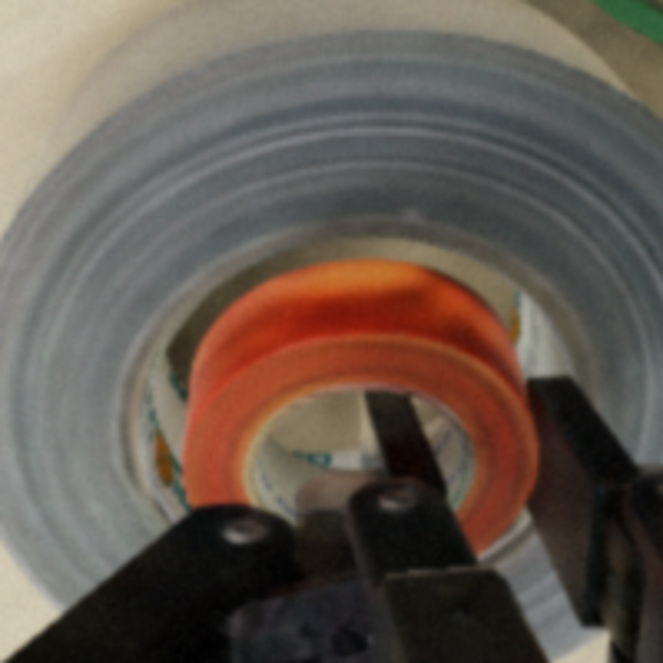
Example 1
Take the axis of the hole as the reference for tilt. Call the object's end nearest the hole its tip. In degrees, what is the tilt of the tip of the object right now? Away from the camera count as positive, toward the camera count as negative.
-5°
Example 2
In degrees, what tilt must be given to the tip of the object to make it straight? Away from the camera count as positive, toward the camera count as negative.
+5°
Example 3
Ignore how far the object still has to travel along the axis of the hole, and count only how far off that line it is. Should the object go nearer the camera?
No
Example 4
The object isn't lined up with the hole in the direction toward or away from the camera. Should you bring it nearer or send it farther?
Farther
